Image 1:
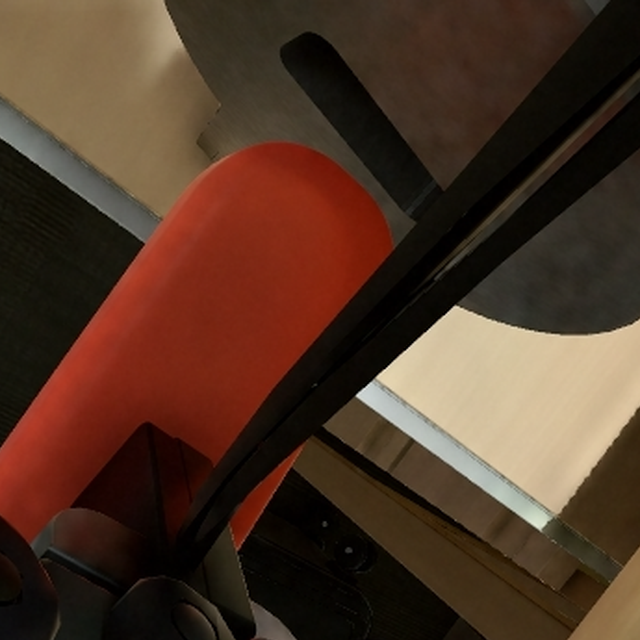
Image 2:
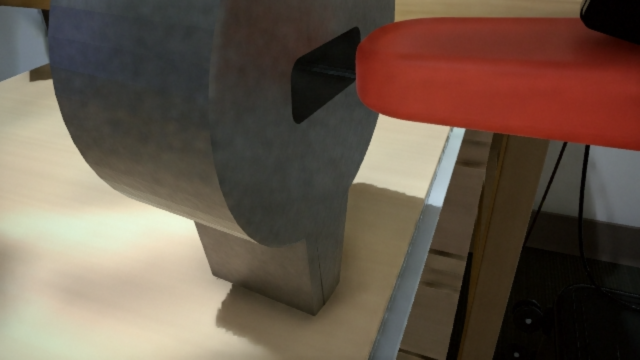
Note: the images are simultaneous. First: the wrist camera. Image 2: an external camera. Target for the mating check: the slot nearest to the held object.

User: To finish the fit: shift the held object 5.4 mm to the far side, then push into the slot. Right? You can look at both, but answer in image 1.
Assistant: Not yet. Swing the held object's rear end 7° left, pivoting on its leading end. Twist it 2° clockwise, as seen from its rear end. Then make that move, and push it straight in.
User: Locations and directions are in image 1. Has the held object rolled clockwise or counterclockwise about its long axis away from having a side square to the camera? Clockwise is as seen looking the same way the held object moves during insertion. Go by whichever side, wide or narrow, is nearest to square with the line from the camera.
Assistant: clockwise
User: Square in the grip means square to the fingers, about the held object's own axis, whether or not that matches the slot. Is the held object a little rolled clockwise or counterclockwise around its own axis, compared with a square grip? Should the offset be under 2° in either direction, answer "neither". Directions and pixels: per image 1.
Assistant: neither
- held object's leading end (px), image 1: (336, 178)
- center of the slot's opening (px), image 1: (372, 139)
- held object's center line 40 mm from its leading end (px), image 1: (198, 386)
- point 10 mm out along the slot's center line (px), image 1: (332, 186)
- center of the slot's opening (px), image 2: (329, 71)
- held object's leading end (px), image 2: (362, 61)
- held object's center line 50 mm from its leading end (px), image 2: (577, 74)
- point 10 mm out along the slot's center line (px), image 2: (363, 77)
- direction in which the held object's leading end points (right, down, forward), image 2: [-0.93, -0.14, 0.35]
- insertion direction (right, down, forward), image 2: [-0.88, -0.24, 0.40]
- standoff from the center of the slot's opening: 10.5 mm
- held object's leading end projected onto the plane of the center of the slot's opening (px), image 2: (326, 56)
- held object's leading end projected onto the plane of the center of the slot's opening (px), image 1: (379, 126)
